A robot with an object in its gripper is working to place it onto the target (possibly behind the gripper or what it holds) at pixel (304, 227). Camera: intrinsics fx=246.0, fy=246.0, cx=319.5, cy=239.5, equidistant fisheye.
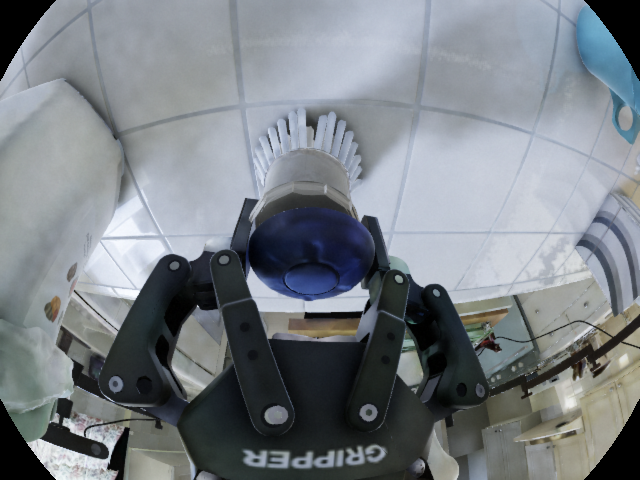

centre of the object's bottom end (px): [311, 256]
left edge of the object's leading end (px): [248, 254]
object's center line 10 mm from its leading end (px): [311, 273]
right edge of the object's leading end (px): [372, 257]
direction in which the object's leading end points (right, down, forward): [-0.03, -0.71, 0.70]
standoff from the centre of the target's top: 11.8 mm
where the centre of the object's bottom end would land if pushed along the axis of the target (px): [311, 238]

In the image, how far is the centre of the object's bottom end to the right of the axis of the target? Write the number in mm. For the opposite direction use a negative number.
3.5

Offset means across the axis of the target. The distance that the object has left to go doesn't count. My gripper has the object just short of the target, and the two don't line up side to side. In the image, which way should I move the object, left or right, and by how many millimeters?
Left, 3.5 mm

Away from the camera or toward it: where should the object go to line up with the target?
Toward it

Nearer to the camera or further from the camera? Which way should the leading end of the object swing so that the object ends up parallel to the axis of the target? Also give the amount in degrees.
further, 1 degree
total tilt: 1 degree
